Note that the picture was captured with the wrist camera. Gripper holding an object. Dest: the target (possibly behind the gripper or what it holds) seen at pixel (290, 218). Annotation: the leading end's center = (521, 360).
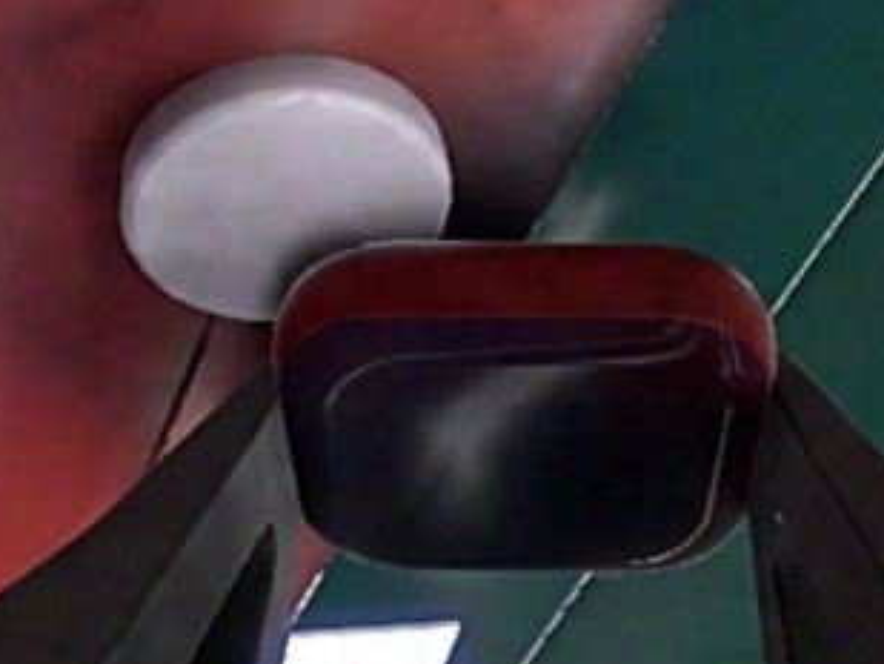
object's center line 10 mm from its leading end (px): (522, 453)
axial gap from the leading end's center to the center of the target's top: 0.0074 m
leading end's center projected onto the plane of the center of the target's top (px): (507, 299)
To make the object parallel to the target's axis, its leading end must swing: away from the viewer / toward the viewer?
toward
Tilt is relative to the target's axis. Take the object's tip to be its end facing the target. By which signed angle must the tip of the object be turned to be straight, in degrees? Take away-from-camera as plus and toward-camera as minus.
-2°
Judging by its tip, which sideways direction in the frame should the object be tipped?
Left
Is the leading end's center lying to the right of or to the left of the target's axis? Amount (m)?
0.0192 m right
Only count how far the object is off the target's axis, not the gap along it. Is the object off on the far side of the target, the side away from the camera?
Yes
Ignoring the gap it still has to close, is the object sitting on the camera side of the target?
No
